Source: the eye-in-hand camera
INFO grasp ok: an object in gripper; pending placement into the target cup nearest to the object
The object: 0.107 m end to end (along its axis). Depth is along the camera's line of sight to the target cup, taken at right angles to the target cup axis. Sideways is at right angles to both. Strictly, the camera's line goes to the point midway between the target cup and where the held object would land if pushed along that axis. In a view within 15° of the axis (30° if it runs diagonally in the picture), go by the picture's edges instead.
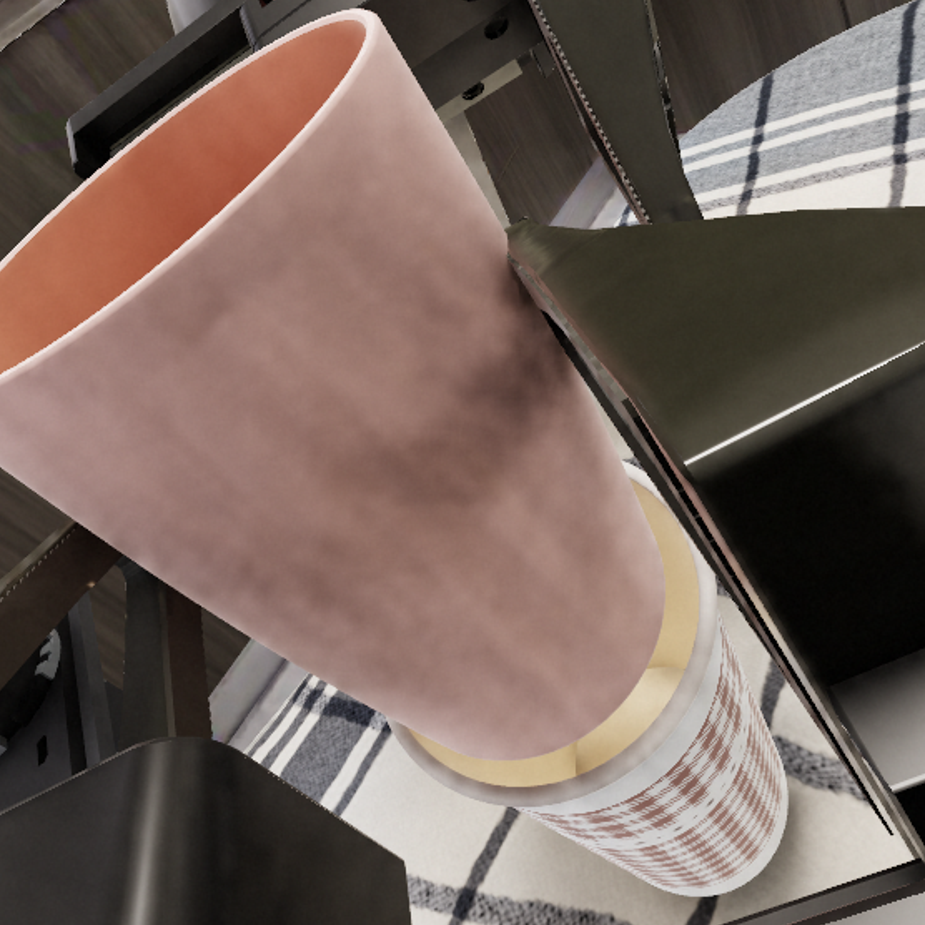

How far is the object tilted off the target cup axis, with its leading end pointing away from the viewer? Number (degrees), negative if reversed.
0
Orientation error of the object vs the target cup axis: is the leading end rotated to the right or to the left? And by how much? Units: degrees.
0°
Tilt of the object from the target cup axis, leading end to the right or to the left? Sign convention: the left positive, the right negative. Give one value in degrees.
0
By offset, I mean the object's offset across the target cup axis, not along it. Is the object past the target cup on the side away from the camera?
No
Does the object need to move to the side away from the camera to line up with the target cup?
Yes
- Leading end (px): (516, 600)
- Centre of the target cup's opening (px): (521, 596)
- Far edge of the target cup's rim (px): (441, 505)
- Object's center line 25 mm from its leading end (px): (453, 531)
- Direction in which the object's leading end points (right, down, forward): [0.56, 0.69, 0.47]
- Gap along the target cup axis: 3.8 mm
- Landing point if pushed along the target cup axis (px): (525, 610)
